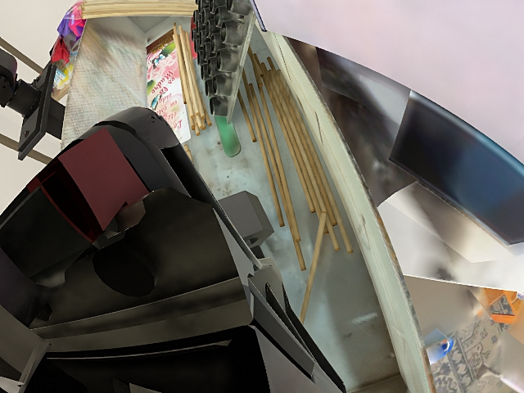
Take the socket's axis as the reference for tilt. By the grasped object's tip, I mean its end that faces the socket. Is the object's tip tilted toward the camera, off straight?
Yes.
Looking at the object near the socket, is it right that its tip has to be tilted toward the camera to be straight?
No
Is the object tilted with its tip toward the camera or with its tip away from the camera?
It's tilted 8° with its tip toward the camera.
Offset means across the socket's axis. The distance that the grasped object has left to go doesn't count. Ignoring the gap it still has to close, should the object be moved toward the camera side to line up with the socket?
No
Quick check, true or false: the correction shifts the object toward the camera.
False
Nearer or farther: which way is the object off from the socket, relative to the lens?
Nearer
